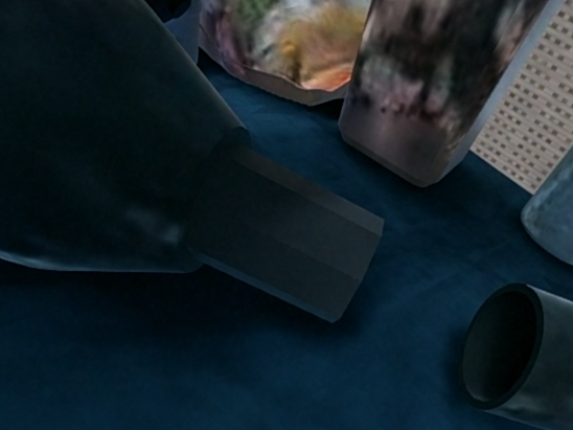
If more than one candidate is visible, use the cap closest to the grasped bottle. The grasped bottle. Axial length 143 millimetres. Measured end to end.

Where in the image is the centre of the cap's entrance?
(494, 345)
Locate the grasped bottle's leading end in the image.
(358, 273)
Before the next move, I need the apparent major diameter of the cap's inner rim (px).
116 px
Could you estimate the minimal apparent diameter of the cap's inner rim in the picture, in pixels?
65 px
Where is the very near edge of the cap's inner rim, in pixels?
(529, 359)
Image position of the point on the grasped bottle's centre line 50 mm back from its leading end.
(107, 149)
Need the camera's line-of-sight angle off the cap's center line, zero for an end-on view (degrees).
58.8 deg
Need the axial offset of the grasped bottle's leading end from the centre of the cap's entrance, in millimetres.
32.0 mm
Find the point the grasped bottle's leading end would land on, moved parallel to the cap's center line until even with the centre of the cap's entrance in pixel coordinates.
(500, 323)
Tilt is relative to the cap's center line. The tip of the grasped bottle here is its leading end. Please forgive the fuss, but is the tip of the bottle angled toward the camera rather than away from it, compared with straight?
Yes
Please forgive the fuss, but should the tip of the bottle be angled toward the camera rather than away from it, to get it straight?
No
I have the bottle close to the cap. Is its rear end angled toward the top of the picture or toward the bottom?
Top
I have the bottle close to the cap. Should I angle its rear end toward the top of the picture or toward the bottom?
Bottom
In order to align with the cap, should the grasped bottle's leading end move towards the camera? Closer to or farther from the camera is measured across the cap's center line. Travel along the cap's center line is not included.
yes
